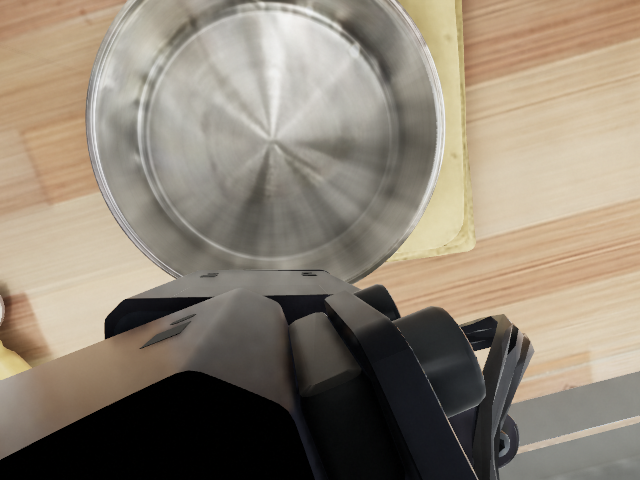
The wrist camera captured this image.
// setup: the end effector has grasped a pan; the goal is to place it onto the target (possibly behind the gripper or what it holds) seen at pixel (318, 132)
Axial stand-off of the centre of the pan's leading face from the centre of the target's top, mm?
Unclear when looking along the axis: probably 10 to 29 mm. A look from the side would help.
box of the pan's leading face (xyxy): [138, 1, 399, 265]
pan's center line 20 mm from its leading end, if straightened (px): (267, 141)
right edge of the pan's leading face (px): (400, 139)
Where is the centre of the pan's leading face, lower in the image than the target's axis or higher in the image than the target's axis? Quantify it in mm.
2 mm lower
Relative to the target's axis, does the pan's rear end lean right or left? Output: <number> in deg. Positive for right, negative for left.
4
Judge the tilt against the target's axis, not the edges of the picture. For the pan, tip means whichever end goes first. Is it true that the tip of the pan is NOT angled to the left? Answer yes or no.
no
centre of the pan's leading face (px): (272, 138)
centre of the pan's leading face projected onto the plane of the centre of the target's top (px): (275, 137)
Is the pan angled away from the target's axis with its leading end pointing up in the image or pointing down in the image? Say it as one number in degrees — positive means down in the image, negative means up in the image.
6
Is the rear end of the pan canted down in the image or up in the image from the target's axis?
up
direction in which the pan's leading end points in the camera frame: [-0.08, -0.15, 0.99]
